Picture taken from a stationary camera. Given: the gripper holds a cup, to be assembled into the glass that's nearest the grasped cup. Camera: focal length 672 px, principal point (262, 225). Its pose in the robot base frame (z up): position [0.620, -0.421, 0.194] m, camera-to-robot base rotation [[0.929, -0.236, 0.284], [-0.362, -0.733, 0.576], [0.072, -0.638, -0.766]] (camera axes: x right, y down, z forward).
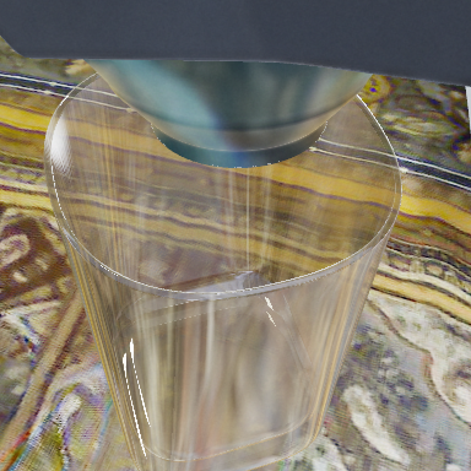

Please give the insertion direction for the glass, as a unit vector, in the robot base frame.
[0.00, 0.00, -1.00]

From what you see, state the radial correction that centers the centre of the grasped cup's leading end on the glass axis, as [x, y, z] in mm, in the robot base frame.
[-3.1, -0.4, 0.0]

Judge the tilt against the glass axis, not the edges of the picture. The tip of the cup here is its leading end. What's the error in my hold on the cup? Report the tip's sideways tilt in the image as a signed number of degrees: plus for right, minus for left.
3.7°

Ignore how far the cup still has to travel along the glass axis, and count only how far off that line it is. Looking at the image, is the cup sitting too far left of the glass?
No

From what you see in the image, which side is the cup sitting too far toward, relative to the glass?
The right

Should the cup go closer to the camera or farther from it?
Closer

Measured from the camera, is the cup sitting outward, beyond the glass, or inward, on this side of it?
Outward

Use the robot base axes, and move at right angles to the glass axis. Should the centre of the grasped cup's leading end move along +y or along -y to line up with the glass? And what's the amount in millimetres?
0 mm

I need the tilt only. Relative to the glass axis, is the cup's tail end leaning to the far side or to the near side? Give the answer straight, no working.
far side

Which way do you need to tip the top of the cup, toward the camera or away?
toward
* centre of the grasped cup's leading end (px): (239, 114)
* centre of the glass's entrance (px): (223, 149)
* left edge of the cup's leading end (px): (151, 114)
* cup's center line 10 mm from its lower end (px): (238, 67)
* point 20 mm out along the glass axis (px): (226, 65)
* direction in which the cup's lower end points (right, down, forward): [-0.01, 0.73, 0.68]
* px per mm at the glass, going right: 5.1
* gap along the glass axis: 8 mm
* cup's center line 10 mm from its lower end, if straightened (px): (241, 71)
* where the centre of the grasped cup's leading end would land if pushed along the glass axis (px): (237, 145)
